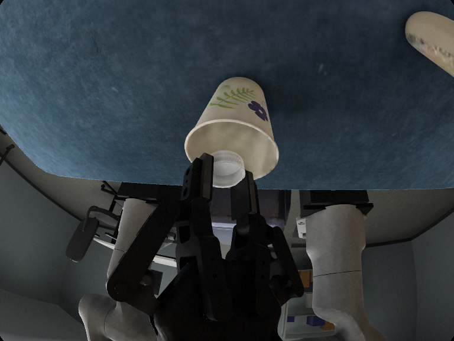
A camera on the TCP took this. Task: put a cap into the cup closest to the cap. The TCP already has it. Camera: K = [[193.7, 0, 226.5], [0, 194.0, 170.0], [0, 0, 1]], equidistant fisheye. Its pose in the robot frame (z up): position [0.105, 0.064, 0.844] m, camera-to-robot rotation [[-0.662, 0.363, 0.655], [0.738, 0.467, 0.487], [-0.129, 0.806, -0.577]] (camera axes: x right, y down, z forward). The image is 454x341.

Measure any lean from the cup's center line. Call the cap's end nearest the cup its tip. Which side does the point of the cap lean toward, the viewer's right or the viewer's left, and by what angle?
The viewer's left, 10°

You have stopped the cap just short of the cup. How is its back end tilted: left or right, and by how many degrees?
Right, 10°

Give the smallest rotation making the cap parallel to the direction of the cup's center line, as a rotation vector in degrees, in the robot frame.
[5, 10, 0]

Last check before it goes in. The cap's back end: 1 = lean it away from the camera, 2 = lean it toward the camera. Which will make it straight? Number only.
1

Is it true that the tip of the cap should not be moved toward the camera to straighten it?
No

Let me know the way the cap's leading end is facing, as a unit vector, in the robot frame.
[0.18, -0.09, -0.98]

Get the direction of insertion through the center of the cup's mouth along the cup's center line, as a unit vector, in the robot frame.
[0.00, 0.00, -1.00]

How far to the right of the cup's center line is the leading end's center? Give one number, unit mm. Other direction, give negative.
-5.0

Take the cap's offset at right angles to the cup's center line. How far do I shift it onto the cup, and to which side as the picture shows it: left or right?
5.0 mm to the right

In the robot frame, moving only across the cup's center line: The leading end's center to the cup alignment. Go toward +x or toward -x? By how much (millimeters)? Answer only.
-x, 7.7 mm

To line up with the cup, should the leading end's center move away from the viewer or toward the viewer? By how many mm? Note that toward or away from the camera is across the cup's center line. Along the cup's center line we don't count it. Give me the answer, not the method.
toward, 5.9 mm

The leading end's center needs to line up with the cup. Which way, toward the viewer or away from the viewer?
toward
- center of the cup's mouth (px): (230, 156)
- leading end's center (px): (223, 162)
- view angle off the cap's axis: 48 degrees
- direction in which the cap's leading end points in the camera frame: [-0.06, -0.77, 0.64]
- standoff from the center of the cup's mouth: 3.0 mm
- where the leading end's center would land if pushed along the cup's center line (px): (224, 159)
